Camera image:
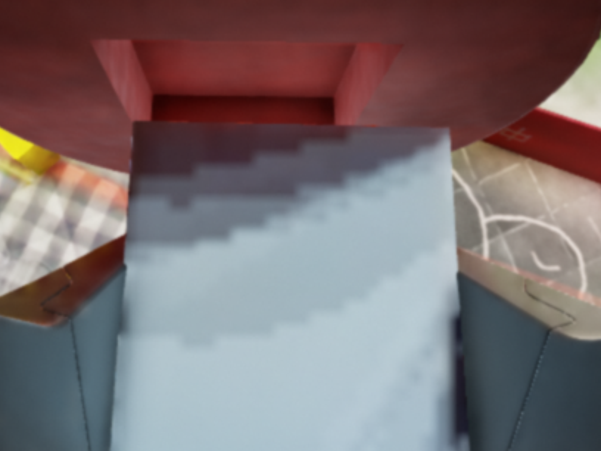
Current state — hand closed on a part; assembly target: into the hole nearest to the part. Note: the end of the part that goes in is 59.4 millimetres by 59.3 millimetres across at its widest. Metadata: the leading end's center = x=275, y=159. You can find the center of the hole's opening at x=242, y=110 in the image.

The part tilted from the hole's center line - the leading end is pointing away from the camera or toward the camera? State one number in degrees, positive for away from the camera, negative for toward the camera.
-6
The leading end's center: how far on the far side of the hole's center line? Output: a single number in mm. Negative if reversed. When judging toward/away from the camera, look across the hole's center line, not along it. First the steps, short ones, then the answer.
Leading end at x=275, y=159, hole at x=242, y=110
Gap along the axis ≈ 12.2 mm
Pushed straight in, it lands at x=275, y=115
Its miss has a component of 4.8 px away from the camera
Scale that way ≈ 1.69 px/mm
Offset = 4.8 / 1.69 = 2.8 mm
=> +2.8
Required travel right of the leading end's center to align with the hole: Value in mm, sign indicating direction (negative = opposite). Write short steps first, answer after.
Leading end at x=275, y=159, hole at x=242, y=110
Gap along the axis ≈ 12.2 mm
Pushed straight in, it lands at x=275, y=115
Its miss has a component of 32.6 px right
Scale that way ≈ 3.92 px/mm
Offset = 32.6 / 3.92 = 8.3 mm
=> -8.3
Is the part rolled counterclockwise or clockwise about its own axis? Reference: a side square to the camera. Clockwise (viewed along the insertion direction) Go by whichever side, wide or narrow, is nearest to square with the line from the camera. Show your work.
Across its leading end, its midline runs from x=157, y=157 to x=394, y=162
Square to the camera, that would run from x=159, y=159 to x=398, y=160
So it's rolled about 5° clockwise
=> Clockwise
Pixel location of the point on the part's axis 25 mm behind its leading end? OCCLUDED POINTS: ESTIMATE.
x=274, y=261
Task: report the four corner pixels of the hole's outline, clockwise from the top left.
x=86, y=39, x=406, y=42, x=336, y=153, x=147, y=150
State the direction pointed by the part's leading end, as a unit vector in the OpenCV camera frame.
[0.03, -0.99, 0.17]
